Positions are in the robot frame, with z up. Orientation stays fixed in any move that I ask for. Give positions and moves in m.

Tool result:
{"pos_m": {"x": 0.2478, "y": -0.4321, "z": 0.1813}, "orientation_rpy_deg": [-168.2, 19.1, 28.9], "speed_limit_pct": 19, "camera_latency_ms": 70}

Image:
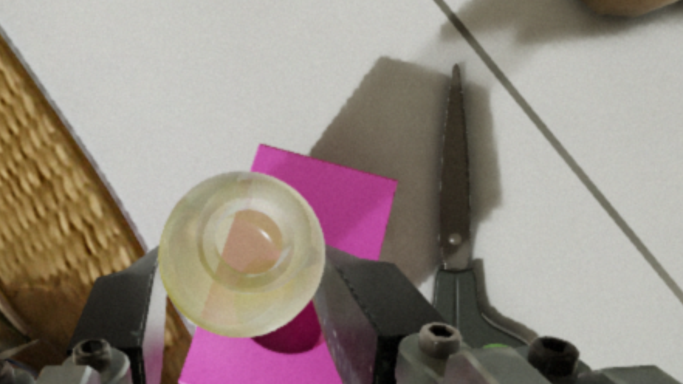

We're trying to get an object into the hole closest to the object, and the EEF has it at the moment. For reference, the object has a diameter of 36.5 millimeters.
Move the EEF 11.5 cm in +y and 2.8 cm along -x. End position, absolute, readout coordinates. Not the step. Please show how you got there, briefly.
Now at {"x": 0.2478, "y": -0.4321, "z": 0.1813}
Move by {"x": -0.0280, "y": 0.1150, "z": 0.0000}
x: 0.2478 - 0.0280 = 0.2198
y: -0.4321 + 0.1150 = -0.3171
z: 0.1813 + 0.0000 = 0.1813
=> {"x": 0.2198, "y": -0.3171, "z": 0.1813}

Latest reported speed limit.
19%
